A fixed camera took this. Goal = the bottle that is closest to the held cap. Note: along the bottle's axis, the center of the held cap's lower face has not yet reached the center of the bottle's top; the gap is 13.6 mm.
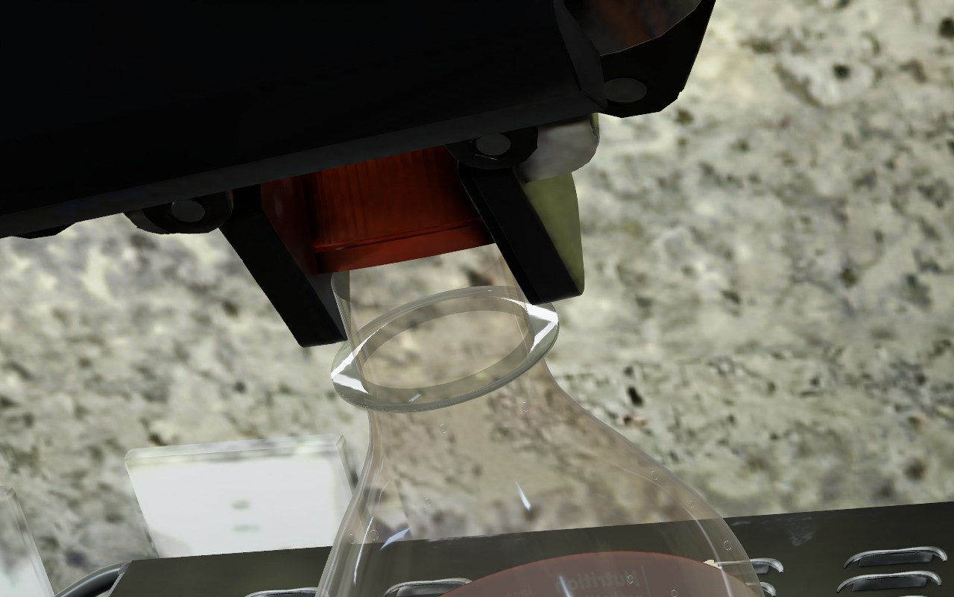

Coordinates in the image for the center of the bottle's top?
(442, 341)
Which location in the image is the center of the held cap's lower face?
(421, 253)
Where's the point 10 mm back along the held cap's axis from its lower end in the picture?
(408, 182)
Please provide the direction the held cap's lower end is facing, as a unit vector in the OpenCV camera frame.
[0.18, 0.98, 0.06]
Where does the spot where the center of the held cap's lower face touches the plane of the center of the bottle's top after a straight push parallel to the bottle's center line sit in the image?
(447, 338)
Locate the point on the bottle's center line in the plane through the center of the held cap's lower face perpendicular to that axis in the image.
(417, 256)
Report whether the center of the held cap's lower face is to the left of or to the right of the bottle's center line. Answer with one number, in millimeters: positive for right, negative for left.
0.7
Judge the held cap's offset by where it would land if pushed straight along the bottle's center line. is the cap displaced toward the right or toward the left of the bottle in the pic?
toward the right
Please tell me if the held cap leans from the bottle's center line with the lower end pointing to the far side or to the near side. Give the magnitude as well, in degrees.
Near side, 22 deg
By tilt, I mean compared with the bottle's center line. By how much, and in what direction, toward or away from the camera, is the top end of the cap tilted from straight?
22° away from the camera
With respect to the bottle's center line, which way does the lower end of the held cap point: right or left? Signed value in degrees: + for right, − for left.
-6
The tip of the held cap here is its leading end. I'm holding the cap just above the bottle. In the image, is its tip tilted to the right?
No
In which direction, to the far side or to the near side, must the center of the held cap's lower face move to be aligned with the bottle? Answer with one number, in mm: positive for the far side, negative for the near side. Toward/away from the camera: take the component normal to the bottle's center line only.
-0.4
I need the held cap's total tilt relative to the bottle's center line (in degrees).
23 deg
